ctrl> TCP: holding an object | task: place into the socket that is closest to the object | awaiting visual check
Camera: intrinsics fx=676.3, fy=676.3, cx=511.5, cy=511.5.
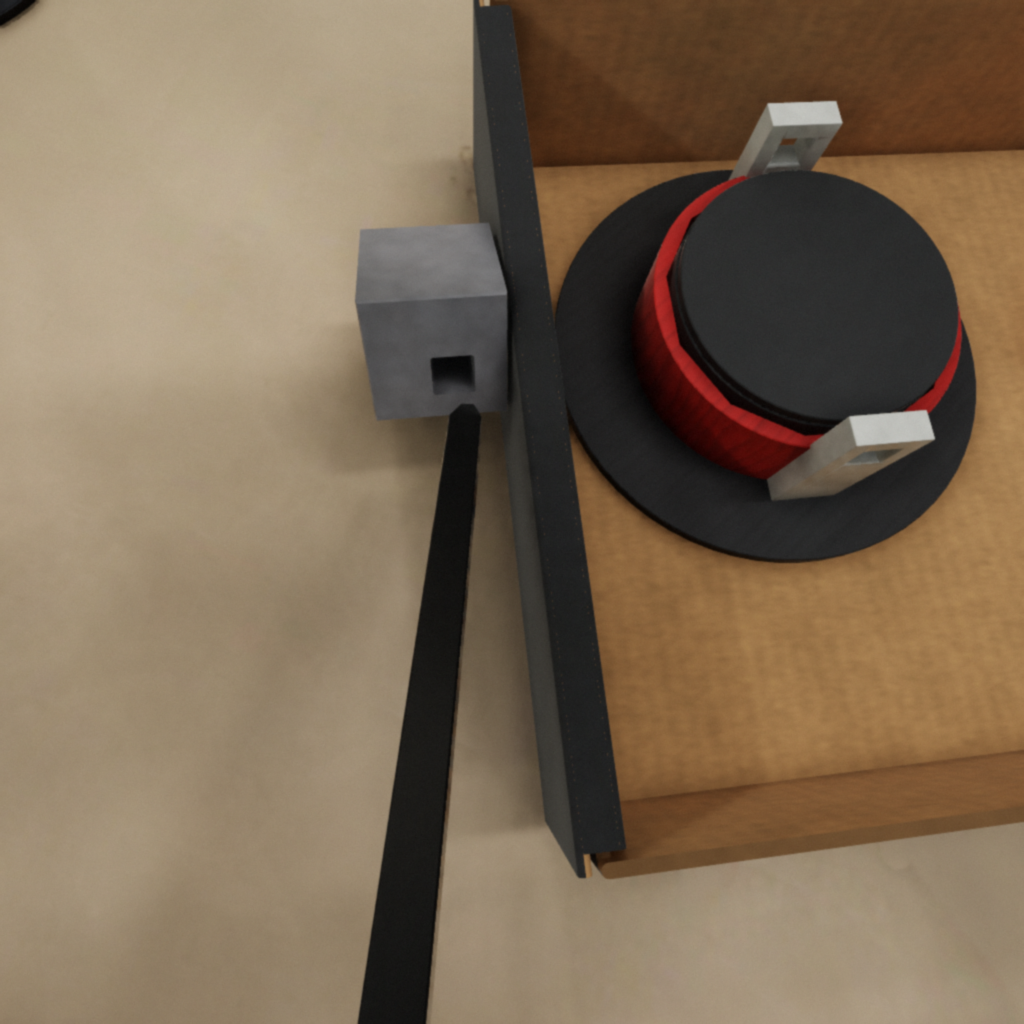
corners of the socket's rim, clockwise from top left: (429, 358), (474, 354), (475, 391), (433, 395)
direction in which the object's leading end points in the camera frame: [0.02, -0.68, 0.73]
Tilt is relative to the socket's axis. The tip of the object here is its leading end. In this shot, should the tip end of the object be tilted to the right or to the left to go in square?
It should be tilted to the left.
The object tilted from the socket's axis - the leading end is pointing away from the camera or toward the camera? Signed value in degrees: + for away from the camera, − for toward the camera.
2
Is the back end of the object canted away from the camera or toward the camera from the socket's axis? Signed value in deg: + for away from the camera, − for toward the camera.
-2
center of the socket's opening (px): (453, 375)
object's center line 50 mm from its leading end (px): (443, 611)
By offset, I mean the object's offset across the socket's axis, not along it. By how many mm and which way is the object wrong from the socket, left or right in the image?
1.9 mm right
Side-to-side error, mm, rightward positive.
1.9 mm
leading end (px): (467, 409)
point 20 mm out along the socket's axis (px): (460, 433)
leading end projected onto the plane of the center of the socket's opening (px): (461, 366)
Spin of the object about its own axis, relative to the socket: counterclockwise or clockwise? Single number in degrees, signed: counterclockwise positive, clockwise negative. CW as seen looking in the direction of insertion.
-2
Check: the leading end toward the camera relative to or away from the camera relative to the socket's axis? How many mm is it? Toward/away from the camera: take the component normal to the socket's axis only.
toward, 1.9 mm
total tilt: 9°
